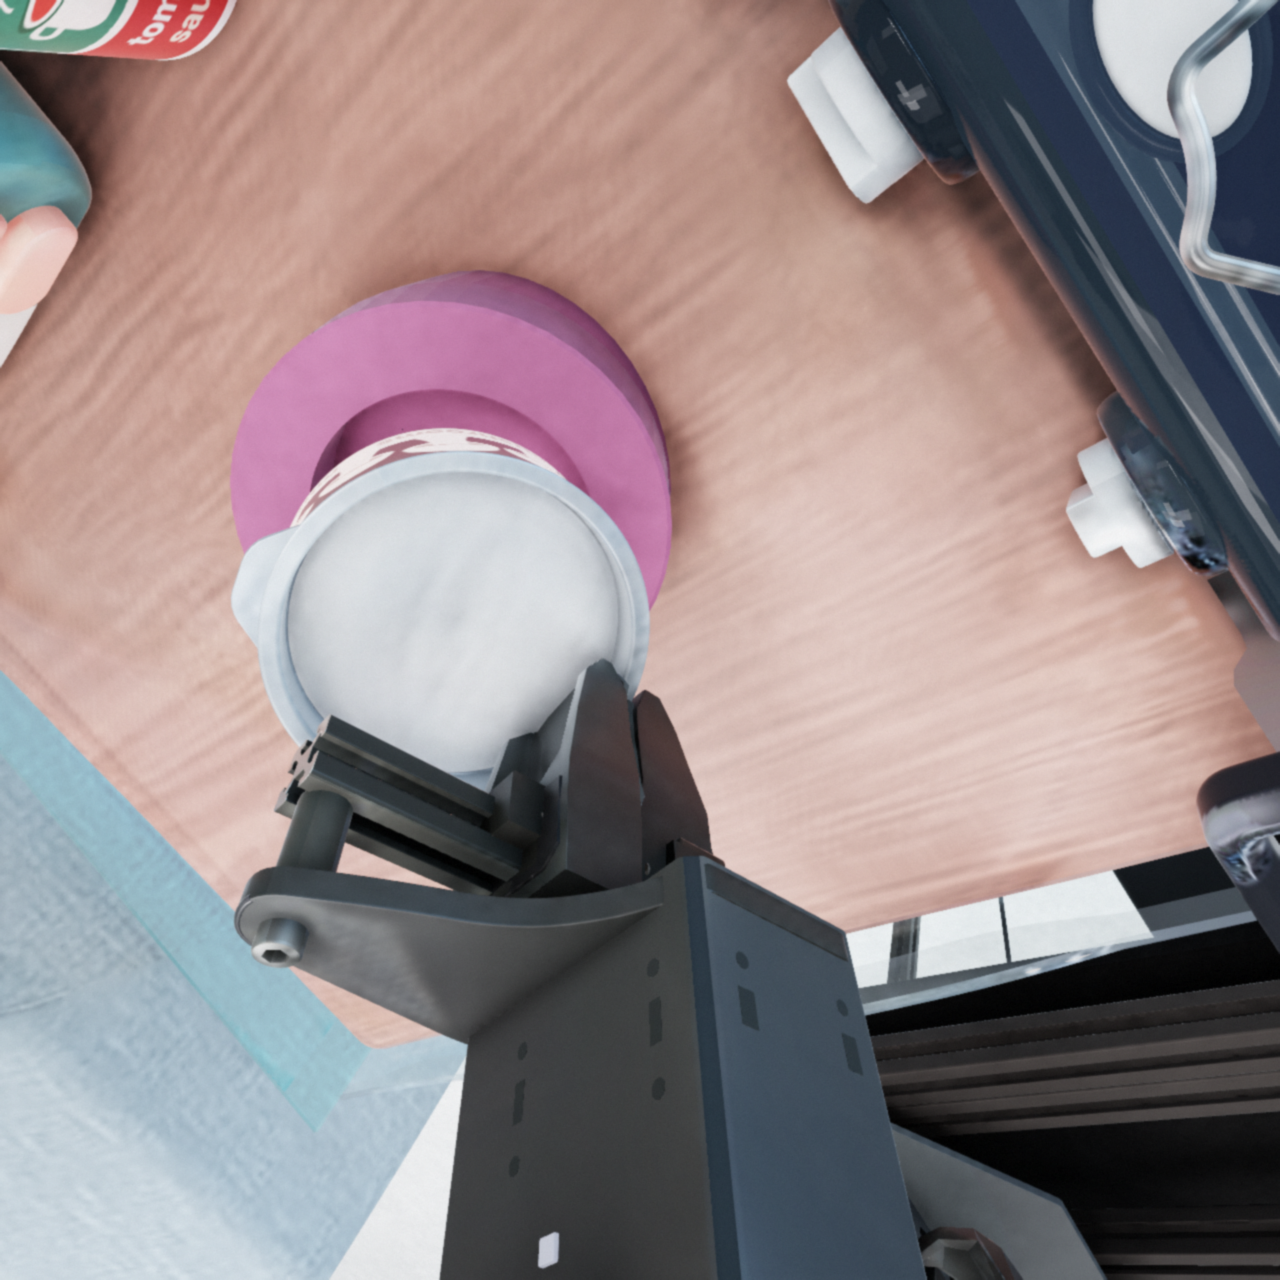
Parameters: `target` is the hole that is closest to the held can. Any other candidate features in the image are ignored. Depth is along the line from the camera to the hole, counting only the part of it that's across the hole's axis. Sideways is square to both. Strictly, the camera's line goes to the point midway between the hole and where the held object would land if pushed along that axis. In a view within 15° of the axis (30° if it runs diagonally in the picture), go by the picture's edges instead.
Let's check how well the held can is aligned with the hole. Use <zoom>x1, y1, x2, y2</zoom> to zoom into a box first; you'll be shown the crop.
<zoom>170, 160, 700, 690</zoom>
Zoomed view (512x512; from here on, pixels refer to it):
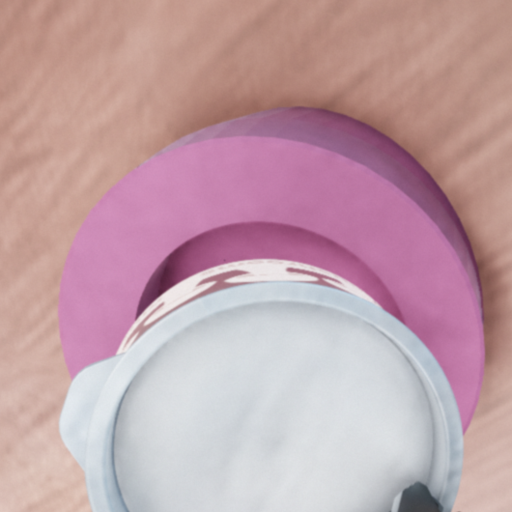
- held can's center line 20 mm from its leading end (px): (278, 446)
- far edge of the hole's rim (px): (231, 464)
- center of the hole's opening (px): (274, 358)
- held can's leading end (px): (271, 415)

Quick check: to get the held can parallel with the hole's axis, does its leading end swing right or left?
right
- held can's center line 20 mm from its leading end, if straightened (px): (252, 463)

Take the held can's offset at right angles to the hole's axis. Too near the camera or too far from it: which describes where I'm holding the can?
Too near the camera.

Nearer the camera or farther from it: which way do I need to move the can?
Farther from it.

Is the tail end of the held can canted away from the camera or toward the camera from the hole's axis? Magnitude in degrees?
16° toward

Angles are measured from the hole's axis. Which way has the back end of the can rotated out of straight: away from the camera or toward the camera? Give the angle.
Toward the camera, 16°

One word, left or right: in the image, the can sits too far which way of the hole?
right

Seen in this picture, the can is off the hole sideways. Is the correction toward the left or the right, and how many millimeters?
Toward the left, 4 mm
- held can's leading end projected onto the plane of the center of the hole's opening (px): (295, 351)
